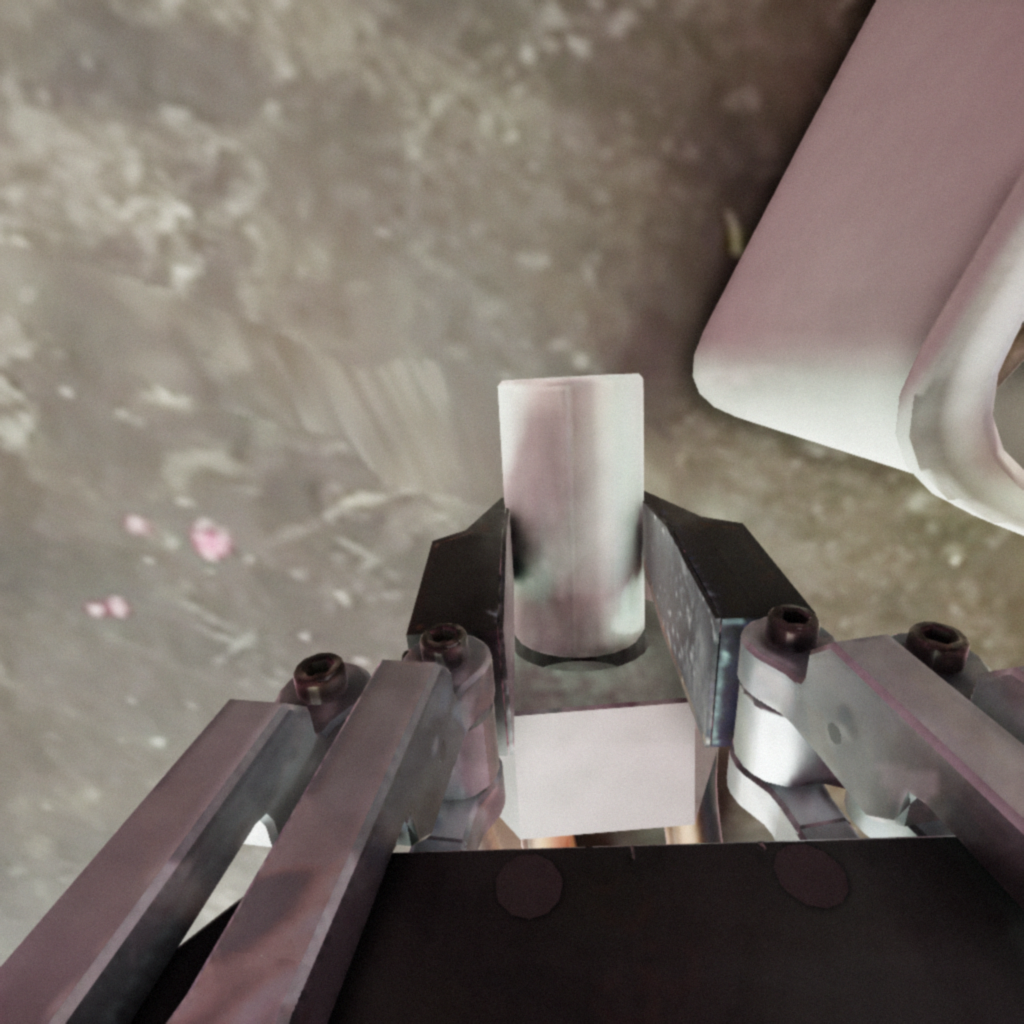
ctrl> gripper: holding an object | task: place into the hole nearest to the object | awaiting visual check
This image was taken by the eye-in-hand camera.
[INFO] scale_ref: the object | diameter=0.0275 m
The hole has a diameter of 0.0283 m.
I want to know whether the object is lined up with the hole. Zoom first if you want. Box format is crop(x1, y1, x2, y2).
crop(440, 300, 950, 810)
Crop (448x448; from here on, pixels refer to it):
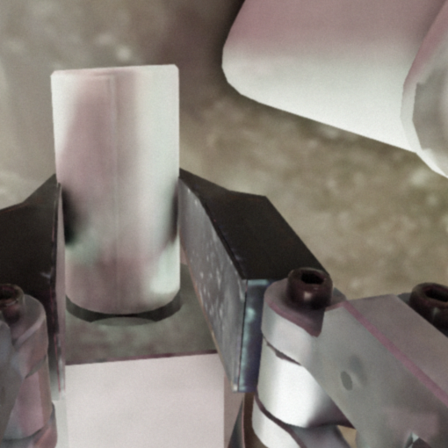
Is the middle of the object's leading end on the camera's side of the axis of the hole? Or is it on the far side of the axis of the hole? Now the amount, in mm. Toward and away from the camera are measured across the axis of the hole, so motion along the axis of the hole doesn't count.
2 mm to the far side
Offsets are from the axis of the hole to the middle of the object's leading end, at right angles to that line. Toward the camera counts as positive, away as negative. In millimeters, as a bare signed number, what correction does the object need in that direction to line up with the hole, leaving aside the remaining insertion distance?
2
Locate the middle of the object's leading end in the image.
x=120, y=289
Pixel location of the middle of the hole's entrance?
x=122, y=297
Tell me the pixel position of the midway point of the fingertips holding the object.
x=114, y=180
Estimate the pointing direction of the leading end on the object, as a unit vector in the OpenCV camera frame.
[0.05, 0.97, 0.22]
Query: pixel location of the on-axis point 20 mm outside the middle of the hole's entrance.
x=119, y=216
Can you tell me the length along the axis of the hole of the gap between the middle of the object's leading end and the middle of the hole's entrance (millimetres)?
1
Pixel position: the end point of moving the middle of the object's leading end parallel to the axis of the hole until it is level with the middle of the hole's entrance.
x=121, y=294
